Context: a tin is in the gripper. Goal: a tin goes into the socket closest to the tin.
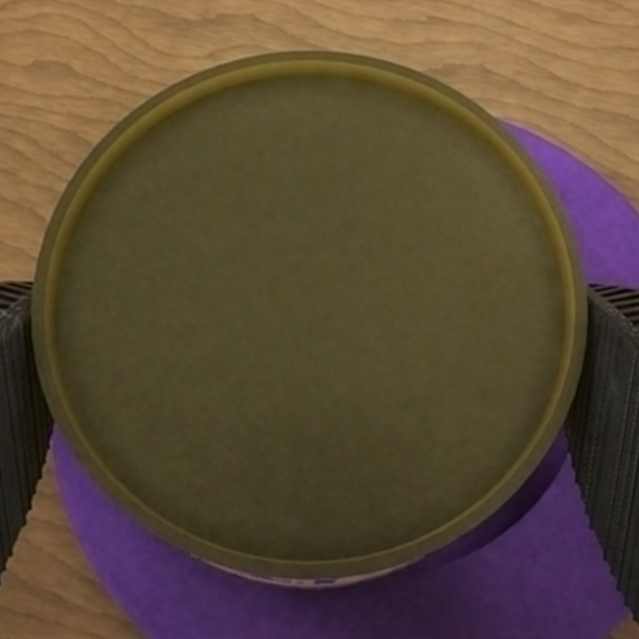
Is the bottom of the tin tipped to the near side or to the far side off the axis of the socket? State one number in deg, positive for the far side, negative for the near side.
9

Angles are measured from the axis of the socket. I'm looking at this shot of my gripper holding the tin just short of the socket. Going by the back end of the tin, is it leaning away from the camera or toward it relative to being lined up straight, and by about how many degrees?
Toward the camera, 9°

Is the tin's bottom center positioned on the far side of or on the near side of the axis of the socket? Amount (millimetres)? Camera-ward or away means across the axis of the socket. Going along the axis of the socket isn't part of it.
near side, 2.9 mm

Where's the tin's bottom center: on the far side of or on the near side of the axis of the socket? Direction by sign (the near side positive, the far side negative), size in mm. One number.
2.9

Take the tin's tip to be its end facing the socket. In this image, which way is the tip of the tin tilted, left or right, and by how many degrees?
Left, 5 degrees

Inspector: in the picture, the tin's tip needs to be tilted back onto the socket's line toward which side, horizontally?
Right

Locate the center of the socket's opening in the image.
(373, 360)

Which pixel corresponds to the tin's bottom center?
(312, 363)

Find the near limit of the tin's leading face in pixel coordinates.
(353, 584)

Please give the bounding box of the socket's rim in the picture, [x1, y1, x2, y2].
[168, 185, 584, 575]

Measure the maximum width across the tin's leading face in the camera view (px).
430 px

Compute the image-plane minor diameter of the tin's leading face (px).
417 px

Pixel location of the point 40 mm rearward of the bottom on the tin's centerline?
(313, 288)

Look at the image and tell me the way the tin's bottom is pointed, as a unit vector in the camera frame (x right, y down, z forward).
[-0.04, 0.34, 0.94]

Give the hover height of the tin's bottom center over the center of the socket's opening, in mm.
11.7 mm

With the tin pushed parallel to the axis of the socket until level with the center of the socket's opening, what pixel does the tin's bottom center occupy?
(319, 387)
